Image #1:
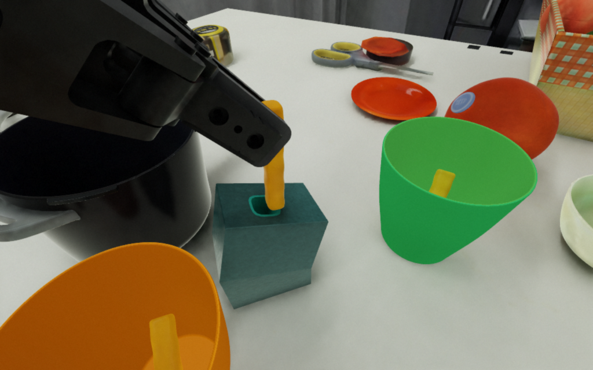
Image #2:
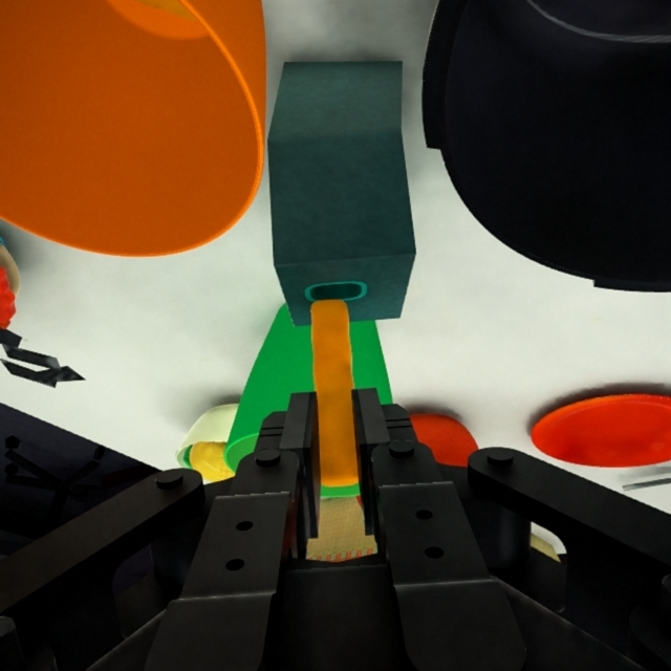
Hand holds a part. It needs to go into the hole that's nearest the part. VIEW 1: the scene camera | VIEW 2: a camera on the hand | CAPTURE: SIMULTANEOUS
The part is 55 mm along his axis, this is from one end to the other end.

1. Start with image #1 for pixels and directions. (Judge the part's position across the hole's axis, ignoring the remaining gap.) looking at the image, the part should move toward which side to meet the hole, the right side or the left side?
the left side
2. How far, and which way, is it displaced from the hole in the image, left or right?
5 mm right
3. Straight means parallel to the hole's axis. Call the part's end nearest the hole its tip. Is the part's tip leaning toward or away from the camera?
It's leaning away from the camera.
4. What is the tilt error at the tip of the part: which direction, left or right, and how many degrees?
Right, 11°
